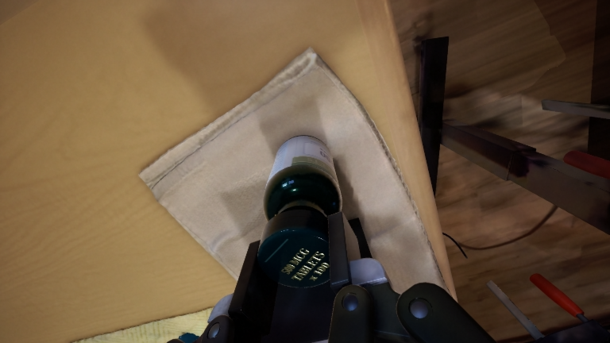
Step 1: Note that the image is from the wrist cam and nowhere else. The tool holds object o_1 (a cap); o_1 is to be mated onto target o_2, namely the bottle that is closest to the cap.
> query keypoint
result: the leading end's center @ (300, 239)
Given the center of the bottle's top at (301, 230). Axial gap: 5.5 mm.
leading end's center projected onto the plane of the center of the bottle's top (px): (301, 232)
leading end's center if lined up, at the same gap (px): (300, 236)
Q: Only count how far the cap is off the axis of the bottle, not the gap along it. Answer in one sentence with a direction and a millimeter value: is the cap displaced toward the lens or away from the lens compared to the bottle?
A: It is displaced 1.7 mm away from the lens.
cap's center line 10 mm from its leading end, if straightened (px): (300, 253)
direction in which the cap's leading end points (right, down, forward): [0.02, -0.49, 0.87]
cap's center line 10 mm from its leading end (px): (300, 255)
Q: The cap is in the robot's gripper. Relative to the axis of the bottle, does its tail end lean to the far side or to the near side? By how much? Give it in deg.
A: 6° to the far side
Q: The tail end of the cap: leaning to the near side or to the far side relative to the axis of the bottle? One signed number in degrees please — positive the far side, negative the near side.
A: +6
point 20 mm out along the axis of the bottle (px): (300, 258)
